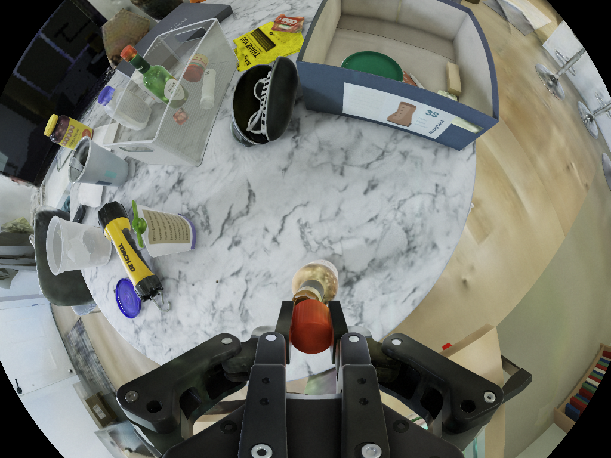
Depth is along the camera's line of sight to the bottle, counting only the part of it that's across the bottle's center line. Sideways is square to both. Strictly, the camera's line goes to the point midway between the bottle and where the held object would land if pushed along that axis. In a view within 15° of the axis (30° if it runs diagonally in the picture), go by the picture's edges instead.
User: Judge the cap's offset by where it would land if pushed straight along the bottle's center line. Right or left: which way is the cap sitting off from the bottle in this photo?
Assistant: right
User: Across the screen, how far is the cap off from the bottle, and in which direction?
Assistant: 6.4 mm to the right
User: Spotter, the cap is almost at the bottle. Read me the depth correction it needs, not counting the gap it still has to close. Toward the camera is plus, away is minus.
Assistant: -3.0 mm
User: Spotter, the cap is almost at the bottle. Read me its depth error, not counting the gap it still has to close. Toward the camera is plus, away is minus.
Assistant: +3.0 mm
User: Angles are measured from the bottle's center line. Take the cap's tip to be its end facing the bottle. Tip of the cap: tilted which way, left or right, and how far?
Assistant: 10° to the left
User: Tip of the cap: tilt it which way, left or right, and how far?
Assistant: 10° to the right
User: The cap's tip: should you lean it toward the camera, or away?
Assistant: away
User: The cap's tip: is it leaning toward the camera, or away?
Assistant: toward
